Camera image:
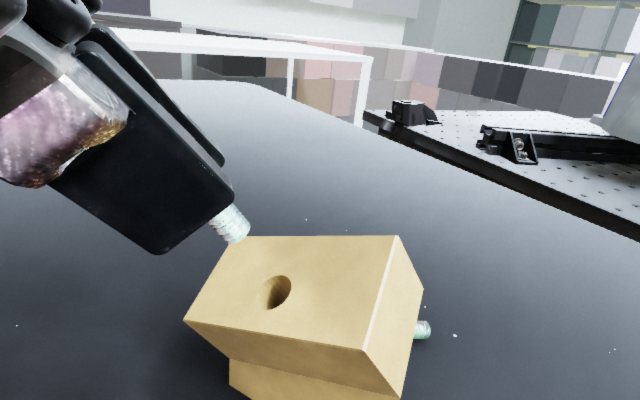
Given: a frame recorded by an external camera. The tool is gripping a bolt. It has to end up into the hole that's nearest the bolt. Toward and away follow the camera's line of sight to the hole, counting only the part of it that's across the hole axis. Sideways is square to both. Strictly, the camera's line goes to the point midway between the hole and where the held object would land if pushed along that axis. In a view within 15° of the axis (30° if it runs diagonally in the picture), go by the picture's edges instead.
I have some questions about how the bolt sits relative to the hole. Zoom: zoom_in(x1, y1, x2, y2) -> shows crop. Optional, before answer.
zoom_in(190, 200, 330, 340)
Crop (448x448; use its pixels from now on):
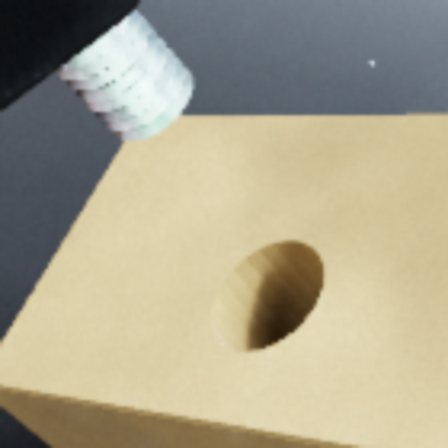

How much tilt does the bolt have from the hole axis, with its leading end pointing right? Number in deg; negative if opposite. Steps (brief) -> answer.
Leading end at (151, 102)
10 mm back along its center line: (76, 18)
If it were straight, that would be at (78, 15)
The difference has a component of 3.0 px left
At about 13.84 px/mm, that's 3.0 / 13.84 = 0.2 mm
Its back end leans asin(0.2 / 10) = 1° that way, so its leading end points right
So: 1

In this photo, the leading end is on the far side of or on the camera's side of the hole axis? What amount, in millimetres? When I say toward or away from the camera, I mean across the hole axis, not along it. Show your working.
Leading end at (151, 102), hole at (267, 294)
Gap along the axis ≈ 21.9 mm
Pushed straight in, it lands at (286, 261)
Its miss has a component of 12.1 px away from the camera
Scale that way ≈ 7.65 px/mm
Offset = 12.1 / 7.65 = 1.6 mm
So: Far side, 1.6 mm
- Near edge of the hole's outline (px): (296, 329)
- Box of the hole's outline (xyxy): [211, 240, 324, 352]
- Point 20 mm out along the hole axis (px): (141, 152)
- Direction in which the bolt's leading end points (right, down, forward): [0.43, 0.67, 0.61]
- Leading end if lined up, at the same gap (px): (127, 137)
